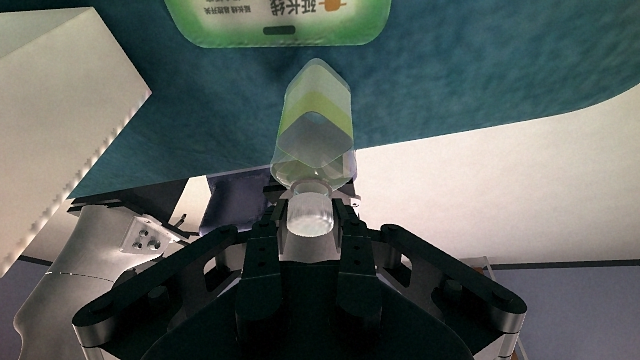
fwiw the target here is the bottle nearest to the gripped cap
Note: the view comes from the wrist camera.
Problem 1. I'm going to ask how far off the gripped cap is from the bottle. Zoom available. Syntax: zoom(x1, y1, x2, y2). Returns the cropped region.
zoom(240, 150, 340, 250)
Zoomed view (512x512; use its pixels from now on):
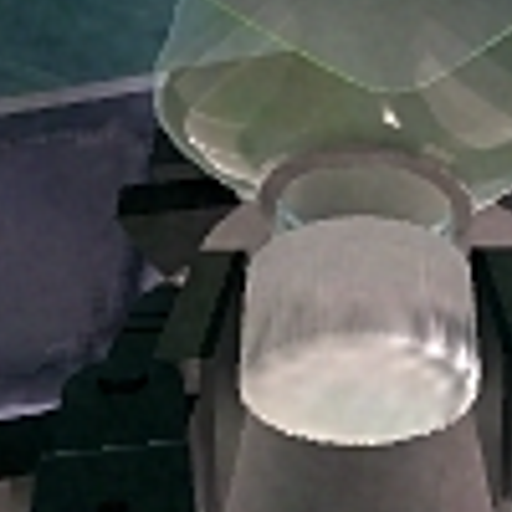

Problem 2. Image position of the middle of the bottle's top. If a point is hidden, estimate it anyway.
(365, 214)

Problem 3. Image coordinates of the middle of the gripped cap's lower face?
(359, 282)

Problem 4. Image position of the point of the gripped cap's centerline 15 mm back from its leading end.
(359, 377)

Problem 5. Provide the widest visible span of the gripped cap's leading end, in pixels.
226 px

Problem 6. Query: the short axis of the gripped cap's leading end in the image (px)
124 px

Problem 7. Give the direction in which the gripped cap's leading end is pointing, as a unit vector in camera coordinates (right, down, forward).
[-0.03, -0.77, 0.64]

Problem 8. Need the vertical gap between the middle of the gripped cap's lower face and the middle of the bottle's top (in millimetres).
11.5 mm

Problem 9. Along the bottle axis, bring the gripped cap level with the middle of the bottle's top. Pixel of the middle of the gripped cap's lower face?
(364, 214)

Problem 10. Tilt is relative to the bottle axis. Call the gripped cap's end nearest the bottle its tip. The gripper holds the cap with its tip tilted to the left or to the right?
The tip is tilted to the left.

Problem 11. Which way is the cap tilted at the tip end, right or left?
Left

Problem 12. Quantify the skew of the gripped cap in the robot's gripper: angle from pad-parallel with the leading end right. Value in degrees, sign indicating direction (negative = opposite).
0

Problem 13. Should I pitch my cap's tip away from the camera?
No.

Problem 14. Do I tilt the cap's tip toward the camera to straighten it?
Yes.
